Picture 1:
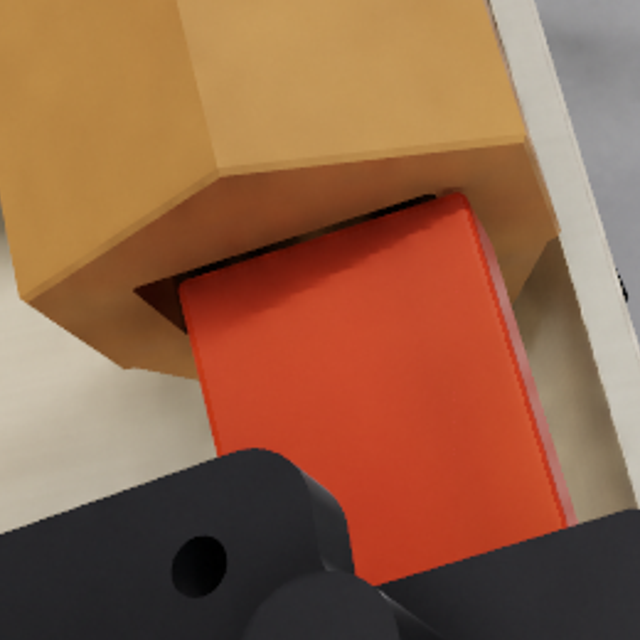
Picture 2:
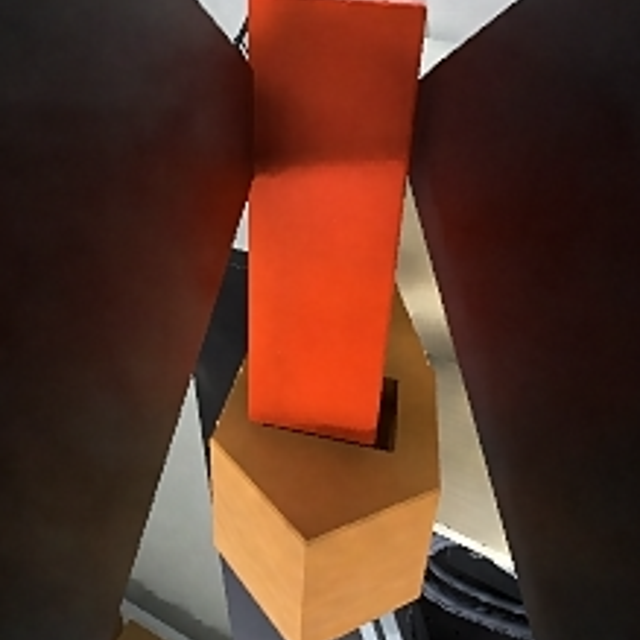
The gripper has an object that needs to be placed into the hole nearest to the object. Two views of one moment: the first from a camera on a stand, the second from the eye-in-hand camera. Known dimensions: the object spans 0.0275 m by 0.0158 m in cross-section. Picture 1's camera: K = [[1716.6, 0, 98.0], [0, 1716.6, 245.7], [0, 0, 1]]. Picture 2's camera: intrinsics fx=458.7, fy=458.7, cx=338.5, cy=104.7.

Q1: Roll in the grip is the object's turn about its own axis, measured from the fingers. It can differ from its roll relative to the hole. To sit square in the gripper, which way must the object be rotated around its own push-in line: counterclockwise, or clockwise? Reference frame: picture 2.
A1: It must be rotated counterclockwise, by 9.9 degrees.
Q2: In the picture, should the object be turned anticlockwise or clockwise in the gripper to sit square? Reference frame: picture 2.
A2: anticlockwise
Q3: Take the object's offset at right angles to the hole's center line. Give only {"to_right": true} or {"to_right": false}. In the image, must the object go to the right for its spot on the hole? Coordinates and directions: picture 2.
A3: {"to_right": true}
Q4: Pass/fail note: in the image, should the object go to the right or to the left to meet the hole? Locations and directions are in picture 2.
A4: To the right
